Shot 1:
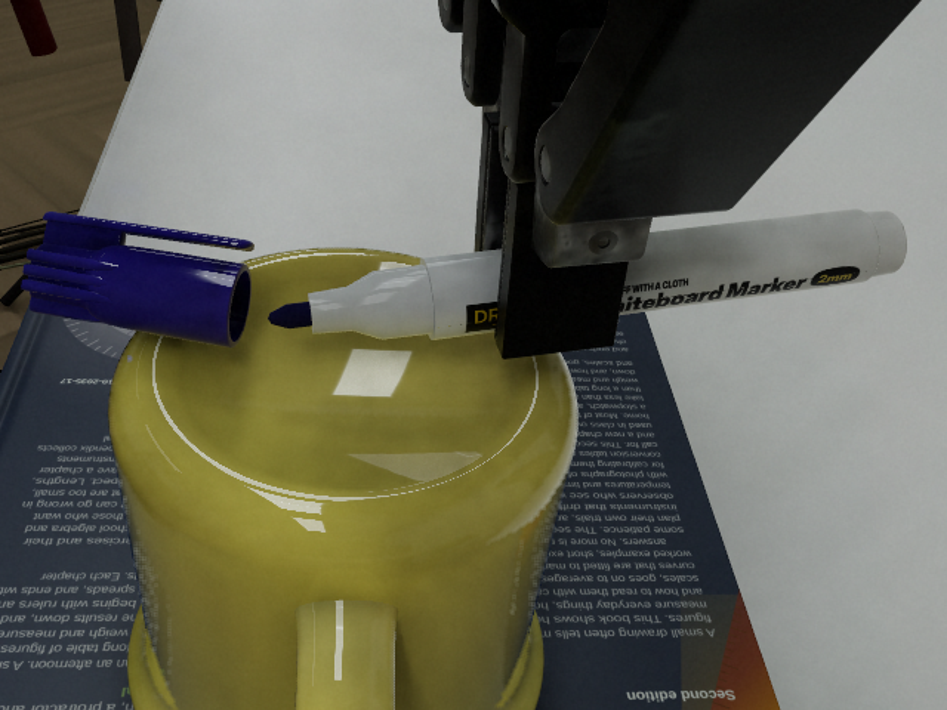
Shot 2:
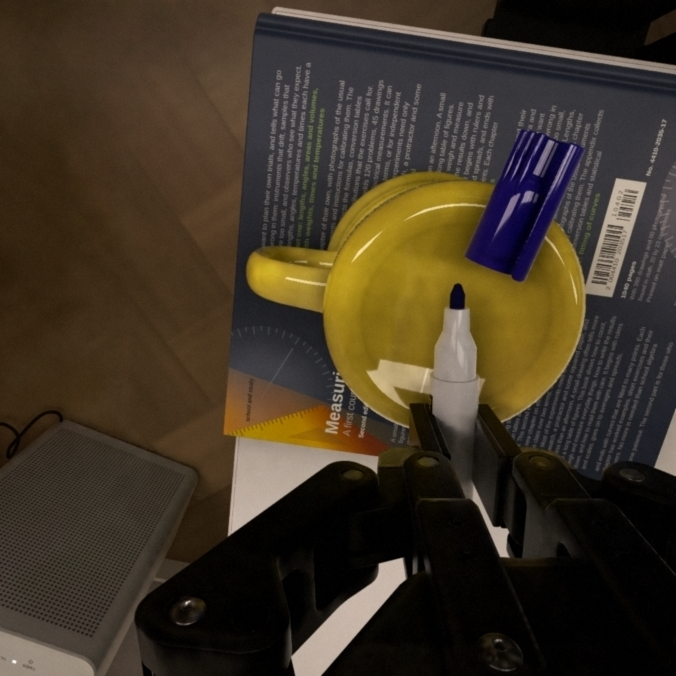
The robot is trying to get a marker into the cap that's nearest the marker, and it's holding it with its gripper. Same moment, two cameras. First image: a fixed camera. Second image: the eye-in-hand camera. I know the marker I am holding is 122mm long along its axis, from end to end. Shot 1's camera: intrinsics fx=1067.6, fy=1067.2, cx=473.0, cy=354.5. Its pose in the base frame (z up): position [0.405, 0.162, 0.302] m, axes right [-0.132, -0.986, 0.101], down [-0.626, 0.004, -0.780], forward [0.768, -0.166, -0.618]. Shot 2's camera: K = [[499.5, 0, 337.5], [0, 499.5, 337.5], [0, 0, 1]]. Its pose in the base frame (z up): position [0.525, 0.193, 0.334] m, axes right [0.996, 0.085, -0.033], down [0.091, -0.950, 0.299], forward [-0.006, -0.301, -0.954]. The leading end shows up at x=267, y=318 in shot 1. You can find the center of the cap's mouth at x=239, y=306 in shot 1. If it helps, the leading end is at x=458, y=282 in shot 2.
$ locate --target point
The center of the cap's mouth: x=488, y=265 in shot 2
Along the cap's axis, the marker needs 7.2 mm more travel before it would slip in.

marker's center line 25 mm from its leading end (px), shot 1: x=407, y=301
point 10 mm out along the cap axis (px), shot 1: x=293, y=315
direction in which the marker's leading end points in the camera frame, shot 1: [-0.97, 0.13, -0.19]
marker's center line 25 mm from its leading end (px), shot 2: x=454, y=364
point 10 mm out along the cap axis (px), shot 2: x=474, y=296
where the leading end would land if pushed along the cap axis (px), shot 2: x=468, y=259
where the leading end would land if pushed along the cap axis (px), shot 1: x=227, y=312
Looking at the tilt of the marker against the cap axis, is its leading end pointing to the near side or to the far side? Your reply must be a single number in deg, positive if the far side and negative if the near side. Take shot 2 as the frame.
0
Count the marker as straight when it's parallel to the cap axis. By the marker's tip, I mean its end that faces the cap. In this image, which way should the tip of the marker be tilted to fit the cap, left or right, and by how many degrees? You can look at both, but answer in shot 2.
Right, 21 degrees
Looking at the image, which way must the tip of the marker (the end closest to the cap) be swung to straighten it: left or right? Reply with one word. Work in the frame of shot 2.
right
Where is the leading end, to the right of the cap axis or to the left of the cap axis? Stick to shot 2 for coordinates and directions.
left
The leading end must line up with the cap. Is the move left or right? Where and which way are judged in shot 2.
right
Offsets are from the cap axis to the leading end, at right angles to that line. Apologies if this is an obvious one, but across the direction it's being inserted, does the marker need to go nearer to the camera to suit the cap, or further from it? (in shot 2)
further
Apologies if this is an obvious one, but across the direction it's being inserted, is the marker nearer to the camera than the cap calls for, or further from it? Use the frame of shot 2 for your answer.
nearer
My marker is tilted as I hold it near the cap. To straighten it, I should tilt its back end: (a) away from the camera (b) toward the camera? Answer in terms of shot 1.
b
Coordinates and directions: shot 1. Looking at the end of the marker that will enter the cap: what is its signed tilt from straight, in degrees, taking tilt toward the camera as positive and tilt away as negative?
13°
